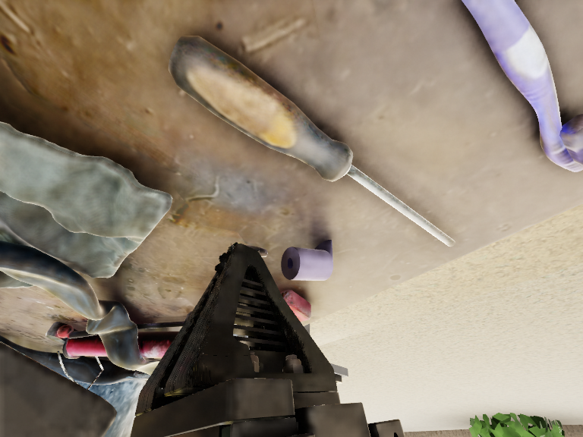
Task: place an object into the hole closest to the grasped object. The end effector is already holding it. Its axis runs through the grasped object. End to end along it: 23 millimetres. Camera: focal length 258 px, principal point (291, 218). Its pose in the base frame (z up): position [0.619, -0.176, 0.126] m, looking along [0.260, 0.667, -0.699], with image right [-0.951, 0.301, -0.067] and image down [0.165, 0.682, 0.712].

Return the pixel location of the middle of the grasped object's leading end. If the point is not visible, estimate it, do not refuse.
(266, 253)
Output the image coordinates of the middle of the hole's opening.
(290, 263)
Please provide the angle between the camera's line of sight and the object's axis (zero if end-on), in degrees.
51 degrees
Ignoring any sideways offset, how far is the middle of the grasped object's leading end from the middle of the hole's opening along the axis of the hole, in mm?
17.9 mm
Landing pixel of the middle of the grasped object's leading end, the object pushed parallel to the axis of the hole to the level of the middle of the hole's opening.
(289, 254)
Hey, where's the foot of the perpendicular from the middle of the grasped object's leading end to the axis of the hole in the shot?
(267, 261)
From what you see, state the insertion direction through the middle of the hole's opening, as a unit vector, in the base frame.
[-0.59, 0.73, -0.35]
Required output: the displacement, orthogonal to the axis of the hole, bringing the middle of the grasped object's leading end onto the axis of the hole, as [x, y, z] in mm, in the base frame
[-0.1, 2.3, 5.1]
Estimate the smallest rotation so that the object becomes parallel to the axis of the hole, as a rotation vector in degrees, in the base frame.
[2, 5, 7]
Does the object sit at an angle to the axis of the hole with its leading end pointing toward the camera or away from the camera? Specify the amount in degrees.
Hard to tell from this view: somewhere between 16 degrees toward and 13 degrees away. A closer look or another angle would help.
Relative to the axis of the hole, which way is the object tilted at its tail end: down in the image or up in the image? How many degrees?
Can't tell exactly from this view: probably between 21 degrees up and 7 degrees down. A closer look or another angle would help.
